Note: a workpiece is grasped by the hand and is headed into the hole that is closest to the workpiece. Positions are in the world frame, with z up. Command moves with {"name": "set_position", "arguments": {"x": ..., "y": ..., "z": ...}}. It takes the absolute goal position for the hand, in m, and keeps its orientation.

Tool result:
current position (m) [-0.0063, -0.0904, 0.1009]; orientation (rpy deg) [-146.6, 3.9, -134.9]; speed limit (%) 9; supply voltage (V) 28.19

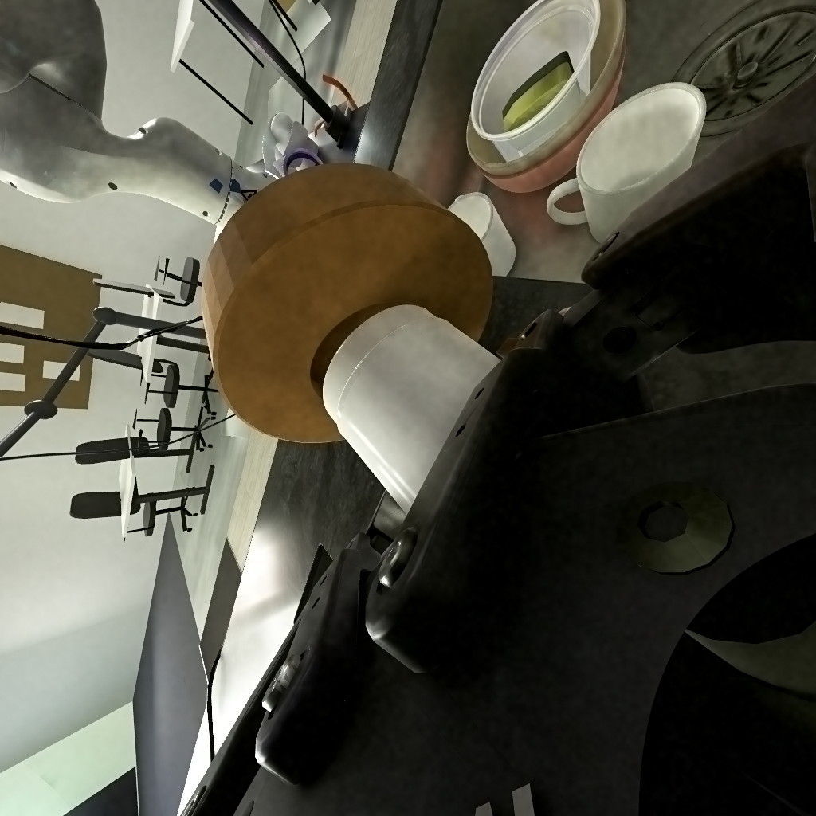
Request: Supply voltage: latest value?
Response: 28.19 V
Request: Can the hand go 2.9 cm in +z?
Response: {"name": "set_position", "arguments": {"x": -0.0063, "y": -0.0904, "z": 0.1299}}
